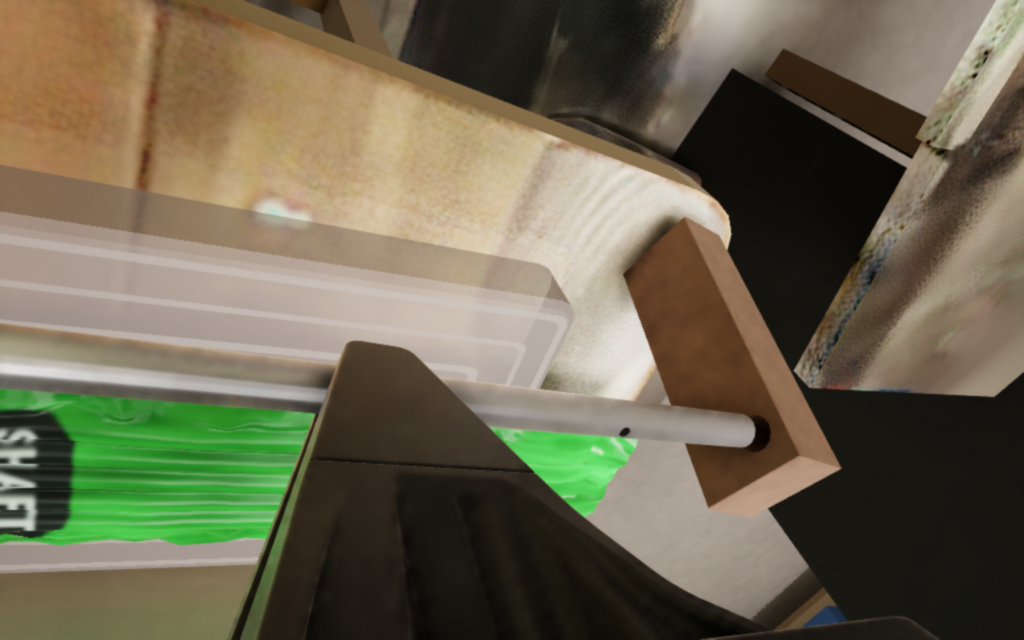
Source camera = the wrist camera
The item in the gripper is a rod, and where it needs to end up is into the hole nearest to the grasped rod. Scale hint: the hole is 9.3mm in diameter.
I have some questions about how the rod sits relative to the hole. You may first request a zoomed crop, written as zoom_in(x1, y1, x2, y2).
zoom_in(680, 370, 810, 500)
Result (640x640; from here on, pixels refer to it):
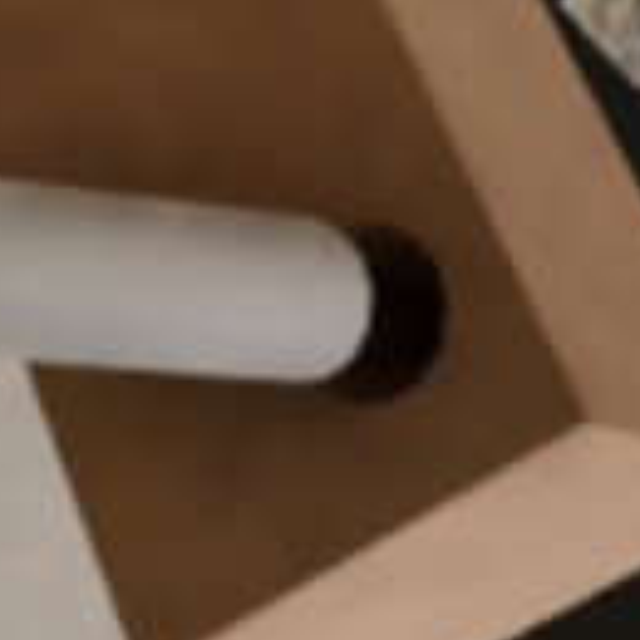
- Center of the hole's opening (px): (364, 314)
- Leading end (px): (314, 300)
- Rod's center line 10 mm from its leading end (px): (176, 286)
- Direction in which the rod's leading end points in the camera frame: [0.83, 0.16, 0.54]
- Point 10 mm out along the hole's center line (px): (236, 274)
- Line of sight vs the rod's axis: 37 degrees
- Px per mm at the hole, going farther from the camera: 17.6
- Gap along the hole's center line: 6.5 mm
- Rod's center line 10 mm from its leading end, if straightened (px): (181, 258)
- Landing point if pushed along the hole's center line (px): (397, 326)

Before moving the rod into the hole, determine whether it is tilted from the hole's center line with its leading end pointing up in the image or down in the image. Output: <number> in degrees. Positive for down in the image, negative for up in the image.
-7

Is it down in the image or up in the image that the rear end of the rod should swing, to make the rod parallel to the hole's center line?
Up

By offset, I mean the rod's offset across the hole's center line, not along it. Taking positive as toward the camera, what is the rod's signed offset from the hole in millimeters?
+2.0 mm
